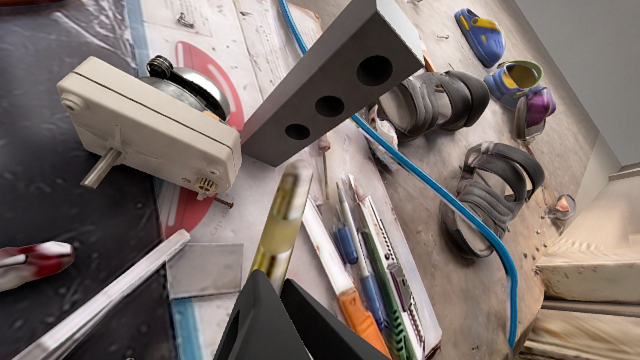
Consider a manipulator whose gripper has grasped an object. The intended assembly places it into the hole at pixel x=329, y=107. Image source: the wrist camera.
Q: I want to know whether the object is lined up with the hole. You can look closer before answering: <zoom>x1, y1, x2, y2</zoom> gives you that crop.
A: <zoom>170, 30, 380, 240</zoom>
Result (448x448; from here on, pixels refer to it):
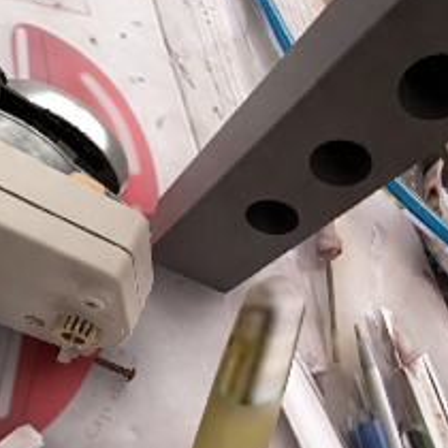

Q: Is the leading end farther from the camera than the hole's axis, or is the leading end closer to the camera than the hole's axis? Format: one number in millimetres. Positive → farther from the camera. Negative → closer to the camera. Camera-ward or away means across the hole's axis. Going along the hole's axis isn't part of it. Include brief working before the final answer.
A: Leading end at (281,281), hole at (340,164)
Gap along the axis ≈ 34.8 mm
Pushed straight in, it lands at (295,167)
Its miss has a component of 7.9 px farther from the camera
Scale that way ≈ 2.85 px/mm
Offset = 7.9 / 2.85 = 2.8 mm
Final answer: 2.8

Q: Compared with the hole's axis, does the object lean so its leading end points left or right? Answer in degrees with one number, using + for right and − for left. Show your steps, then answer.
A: Leading end at (281,281)
30 mm back along its center line: (243,406)
If it were straight, that would be at (266,409)
The difference has a component of 23.1 px left
At about 5.02 px/mm, that's 23.1 / 5.02 = 4.6 mm
Its tail end leans asin(4.6 / 30) = 9° that way, so its leading end points right
Final answer: 9

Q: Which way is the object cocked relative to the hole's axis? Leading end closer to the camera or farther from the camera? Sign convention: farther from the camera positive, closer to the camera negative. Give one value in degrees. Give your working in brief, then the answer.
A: If it were straight, the object would be seen about 59° from end-on
It's seen about 61° from end-on
Its tail end leans 61 - 59 = 2° farther from the camera, so its leading end points closer to the camera
Final answer: -2

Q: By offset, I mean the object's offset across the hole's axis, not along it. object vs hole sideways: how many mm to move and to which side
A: 11.4 mm, right

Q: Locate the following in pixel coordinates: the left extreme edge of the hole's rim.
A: (308,161)

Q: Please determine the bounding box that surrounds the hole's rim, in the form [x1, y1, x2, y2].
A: [309, 139, 372, 186]

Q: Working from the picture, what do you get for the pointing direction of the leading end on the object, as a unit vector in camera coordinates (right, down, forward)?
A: [0.22, -0.87, 0.44]

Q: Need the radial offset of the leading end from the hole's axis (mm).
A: 11.8 mm
